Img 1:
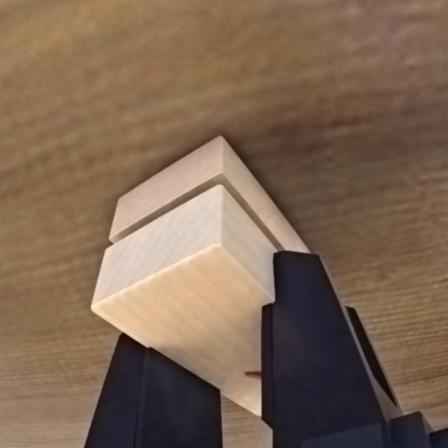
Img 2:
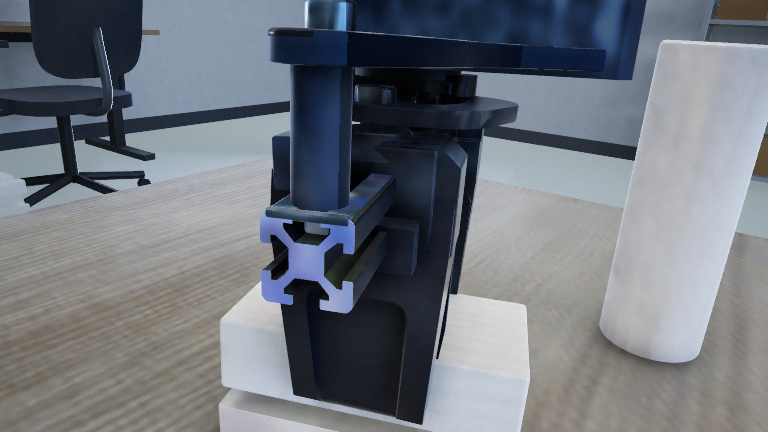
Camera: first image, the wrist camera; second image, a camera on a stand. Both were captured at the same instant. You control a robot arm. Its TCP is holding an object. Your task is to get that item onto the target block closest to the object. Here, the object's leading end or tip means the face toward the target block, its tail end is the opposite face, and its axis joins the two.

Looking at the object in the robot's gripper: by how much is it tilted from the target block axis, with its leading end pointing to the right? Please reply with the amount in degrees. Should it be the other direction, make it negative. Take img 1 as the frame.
1
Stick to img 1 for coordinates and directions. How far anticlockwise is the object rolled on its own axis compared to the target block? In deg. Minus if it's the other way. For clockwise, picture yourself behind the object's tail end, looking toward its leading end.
0
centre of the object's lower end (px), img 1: (243, 298)
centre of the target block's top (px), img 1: (241, 287)
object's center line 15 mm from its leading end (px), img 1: (245, 355)
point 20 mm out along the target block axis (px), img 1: (245, 360)
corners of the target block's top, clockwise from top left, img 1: (106, 240), (222, 171), (344, 322), (252, 357)
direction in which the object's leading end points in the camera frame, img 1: [-0.01, -0.76, 0.65]
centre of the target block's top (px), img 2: (371, 389)
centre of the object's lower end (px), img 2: (377, 374)
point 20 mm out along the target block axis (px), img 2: (375, 310)
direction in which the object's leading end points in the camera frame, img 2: [-0.07, 0.95, 0.32]
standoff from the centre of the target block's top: 5.0 mm
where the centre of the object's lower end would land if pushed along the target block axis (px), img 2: (376, 393)
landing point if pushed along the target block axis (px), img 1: (242, 281)
